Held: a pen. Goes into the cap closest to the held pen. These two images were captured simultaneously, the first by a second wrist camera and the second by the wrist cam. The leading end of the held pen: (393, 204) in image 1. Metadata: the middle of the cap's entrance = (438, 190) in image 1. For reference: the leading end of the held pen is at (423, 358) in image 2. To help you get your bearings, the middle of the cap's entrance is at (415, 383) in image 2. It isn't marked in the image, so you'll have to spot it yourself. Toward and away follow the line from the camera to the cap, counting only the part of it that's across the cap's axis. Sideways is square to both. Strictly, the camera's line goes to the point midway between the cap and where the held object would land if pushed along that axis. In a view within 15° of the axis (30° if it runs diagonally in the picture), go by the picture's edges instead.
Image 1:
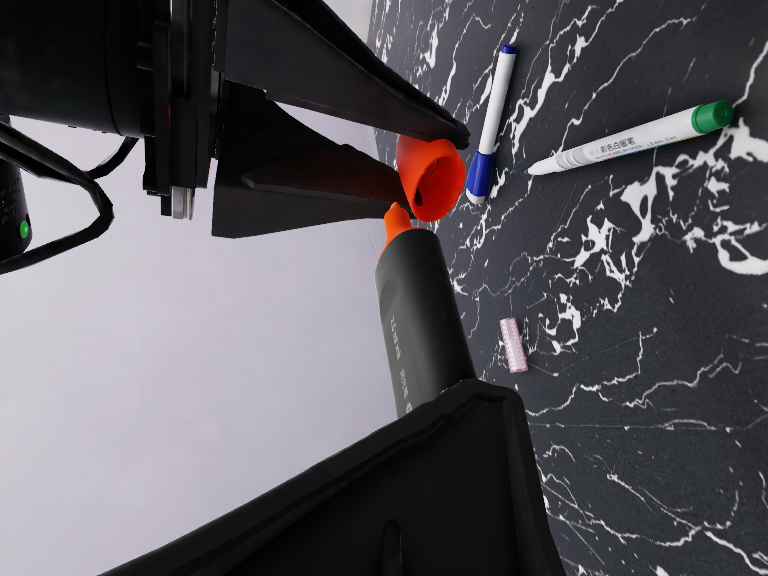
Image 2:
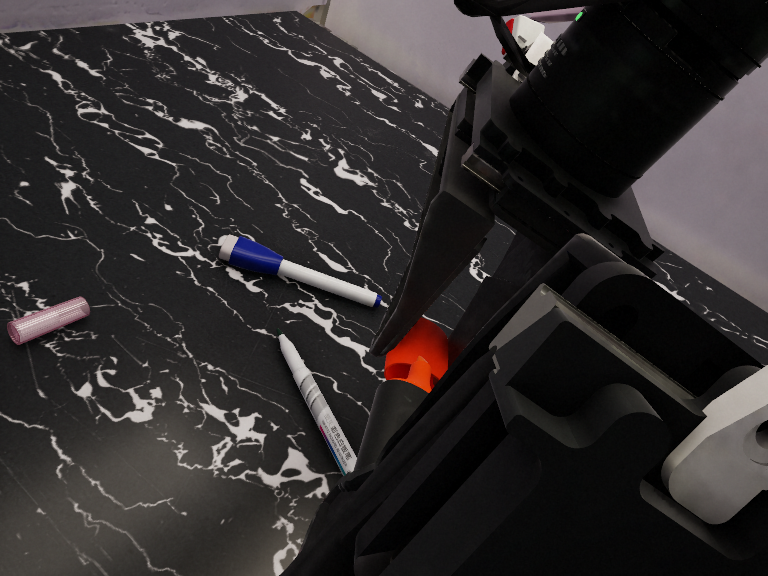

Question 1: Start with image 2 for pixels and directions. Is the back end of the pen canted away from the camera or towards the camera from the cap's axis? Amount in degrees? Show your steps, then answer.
Leading end at (423, 358)
20 mm back along its center line: (415, 392)
If it were straight, that would be at (418, 396)
The difference has a component of 3.3 px towards the camera
At about 2.07 px/mm, that's 3.3 / 2.07 = 1.6 mm
Its back end leans asin(1.6 / 20) = 5° that way, so its leading end points away from the camera
Answer: Towards, 5°
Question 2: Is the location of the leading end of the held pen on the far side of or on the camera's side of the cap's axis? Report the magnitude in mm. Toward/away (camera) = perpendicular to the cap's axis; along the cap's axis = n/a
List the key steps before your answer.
Image 2: leading end at (423, 358), cap at (415, 383)
Image 1: leading end at (393, 204), cap at (438, 190)
Let g be the gap along the axis, d the offset away from image 2's camera, and s the offset to the right in image 2
s ≈ 1.8 mm
In image 2 it looks -9.4 mm out along the axis: 0.69 g + 0.72 d = -9.4
In image 1 it looks -14.8 mm across the axis (right is positive): 0.97 d + 0.24 s = -14.8
Solving: g = 2.8 mm, d = -15.7 mm
Answer: Camera's side, 15.7 mm
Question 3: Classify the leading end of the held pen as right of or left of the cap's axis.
Right
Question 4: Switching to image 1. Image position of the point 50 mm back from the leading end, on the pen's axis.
(420, 329)
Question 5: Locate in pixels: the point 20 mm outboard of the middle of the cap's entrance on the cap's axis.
(456, 226)
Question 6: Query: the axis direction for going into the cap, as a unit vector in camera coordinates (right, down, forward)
[-0.18, -0.70, 0.69]
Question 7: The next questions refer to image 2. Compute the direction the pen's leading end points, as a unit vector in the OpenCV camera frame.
[0.18, -0.50, 0.85]
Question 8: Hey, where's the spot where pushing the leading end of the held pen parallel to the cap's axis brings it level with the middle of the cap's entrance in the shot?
(423, 353)
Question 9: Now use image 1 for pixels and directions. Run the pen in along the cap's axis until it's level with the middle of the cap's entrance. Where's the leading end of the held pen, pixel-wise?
(391, 199)
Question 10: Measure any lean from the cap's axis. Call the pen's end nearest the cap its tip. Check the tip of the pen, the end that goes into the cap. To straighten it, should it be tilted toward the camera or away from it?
Away from it
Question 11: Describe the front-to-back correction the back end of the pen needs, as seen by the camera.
Leaning toward the camera
